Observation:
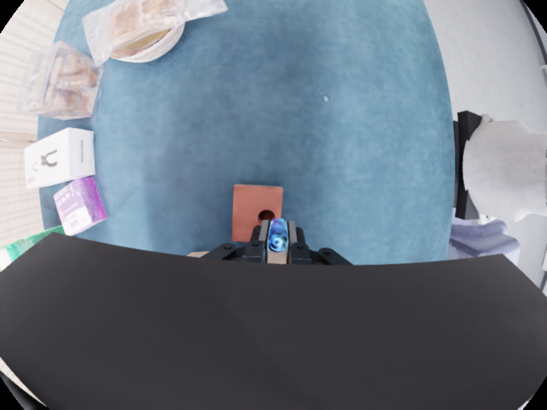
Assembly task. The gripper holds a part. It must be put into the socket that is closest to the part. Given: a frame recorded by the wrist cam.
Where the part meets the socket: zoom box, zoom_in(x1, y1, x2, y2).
zoom_in(230, 180, 330, 280)
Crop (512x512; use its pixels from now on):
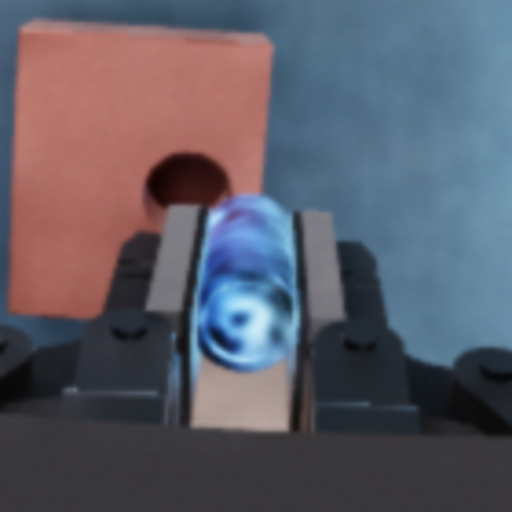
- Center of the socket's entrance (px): (187, 196)
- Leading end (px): (248, 238)
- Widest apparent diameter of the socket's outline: 90 px
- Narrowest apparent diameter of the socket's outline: 87 px
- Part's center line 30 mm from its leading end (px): (246, 302)
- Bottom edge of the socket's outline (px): (187, 240)
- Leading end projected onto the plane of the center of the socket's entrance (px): (241, 207)
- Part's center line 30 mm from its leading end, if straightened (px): (260, 286)

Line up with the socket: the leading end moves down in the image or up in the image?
Up

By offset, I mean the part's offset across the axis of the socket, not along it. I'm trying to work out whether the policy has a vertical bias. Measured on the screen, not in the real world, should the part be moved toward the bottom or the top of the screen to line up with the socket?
Top

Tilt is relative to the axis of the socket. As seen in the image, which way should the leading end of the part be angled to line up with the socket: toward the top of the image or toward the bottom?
bottom

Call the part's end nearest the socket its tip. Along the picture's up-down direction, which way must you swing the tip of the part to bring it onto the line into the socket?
Downward

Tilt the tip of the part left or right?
Left

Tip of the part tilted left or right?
Right
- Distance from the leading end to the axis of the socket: 11.2 mm
